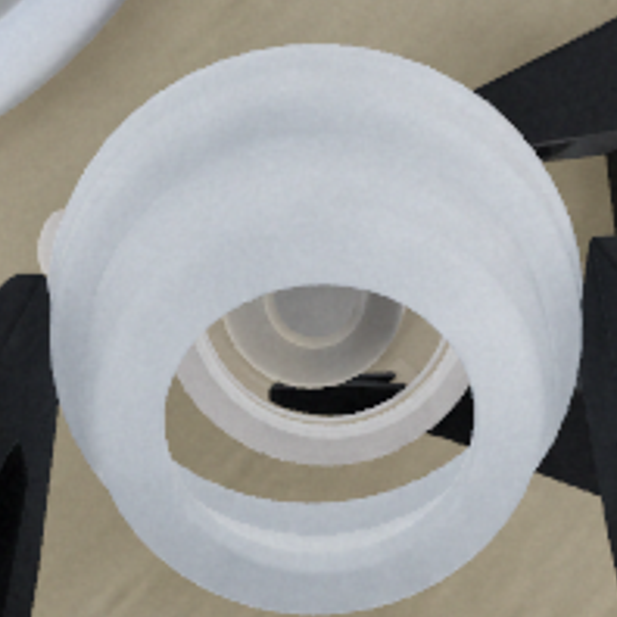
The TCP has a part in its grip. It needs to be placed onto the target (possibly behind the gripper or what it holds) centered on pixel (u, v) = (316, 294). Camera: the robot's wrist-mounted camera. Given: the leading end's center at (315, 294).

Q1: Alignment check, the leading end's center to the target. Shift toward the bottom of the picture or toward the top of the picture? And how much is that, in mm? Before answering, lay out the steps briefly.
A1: Leading end at (315, 294), target at (316, 294)
Gap along the axis ≈ 21.0 mm
Pushed straight on, it lands at (312, 290)
Its miss has a component of 4.6 px toward the top of the picture
Scale that way ≈ 8.91 px/mm
Offset = 4.6 / 8.91 = 0.5 mm
So: 0.5 mm down
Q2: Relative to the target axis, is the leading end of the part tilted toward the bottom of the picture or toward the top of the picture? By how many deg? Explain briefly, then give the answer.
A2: Leading end at (315, 294)
20 mm back along its center line: (320, 407)
If it were straight, that would be at (320, 300)
The difference has a component of 108.5 px toward the bottom of the picture
At about 12.71 px/mm, that's 108.5 / 12.71 = 8.5 mm
Its back end leans asin(8.5 / 20) = 25° that way, so its leading end points toward the top of the picture
So: 25° up
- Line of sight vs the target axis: 2°
